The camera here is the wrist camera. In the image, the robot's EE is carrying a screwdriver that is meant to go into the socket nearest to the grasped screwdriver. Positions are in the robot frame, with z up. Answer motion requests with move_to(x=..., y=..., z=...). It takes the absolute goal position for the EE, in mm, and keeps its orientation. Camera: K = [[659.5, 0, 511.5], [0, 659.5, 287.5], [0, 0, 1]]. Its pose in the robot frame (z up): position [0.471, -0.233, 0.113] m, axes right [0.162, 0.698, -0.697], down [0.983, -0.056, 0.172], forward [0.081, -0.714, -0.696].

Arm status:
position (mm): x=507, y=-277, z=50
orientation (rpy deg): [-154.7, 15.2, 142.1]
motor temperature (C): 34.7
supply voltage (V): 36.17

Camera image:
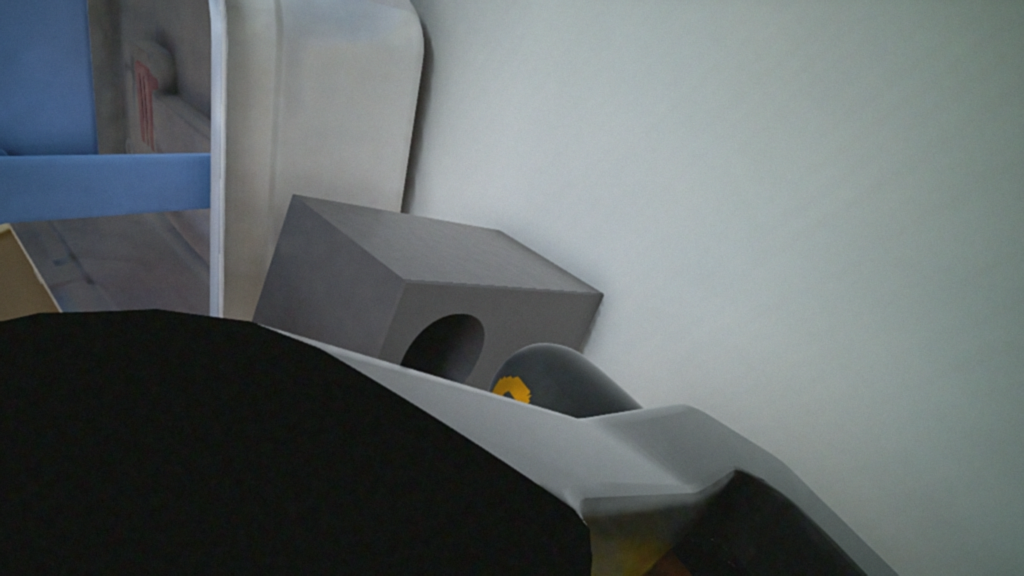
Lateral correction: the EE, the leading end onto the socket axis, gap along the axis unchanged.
move_to(x=518, y=-284, z=44)
